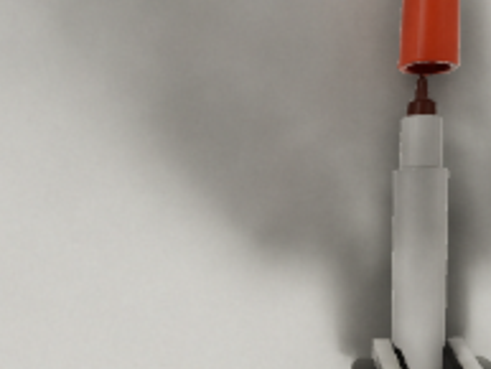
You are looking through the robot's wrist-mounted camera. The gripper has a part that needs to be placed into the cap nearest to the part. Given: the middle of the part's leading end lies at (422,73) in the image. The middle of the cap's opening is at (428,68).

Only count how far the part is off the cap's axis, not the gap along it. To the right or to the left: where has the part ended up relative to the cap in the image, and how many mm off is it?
To the left, 2 mm
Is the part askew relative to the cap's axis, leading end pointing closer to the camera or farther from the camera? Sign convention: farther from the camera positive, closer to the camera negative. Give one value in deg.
3
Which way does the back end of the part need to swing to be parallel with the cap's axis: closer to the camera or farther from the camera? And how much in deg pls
farther, 3 degrees
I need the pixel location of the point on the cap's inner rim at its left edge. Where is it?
(406,69)
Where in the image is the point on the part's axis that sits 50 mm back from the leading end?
(419,255)
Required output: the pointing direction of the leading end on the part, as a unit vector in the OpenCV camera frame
[-0.01, -0.99, -0.12]
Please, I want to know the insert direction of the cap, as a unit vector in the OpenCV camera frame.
[0.00, -0.99, -0.17]
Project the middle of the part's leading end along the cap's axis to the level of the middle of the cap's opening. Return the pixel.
(422,68)
